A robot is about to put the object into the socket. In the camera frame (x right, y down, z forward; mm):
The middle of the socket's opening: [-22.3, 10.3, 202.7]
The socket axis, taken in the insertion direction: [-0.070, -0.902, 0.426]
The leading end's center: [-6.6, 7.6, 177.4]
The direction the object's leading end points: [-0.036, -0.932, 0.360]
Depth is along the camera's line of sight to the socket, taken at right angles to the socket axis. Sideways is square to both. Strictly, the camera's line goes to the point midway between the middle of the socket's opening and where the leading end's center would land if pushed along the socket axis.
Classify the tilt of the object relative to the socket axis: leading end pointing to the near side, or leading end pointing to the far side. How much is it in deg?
Near side, 4°
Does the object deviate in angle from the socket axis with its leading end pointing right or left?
Right
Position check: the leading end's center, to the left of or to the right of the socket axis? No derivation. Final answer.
Right
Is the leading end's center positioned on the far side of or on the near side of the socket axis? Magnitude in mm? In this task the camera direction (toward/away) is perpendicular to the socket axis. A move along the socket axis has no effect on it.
Near side, 24.8 mm
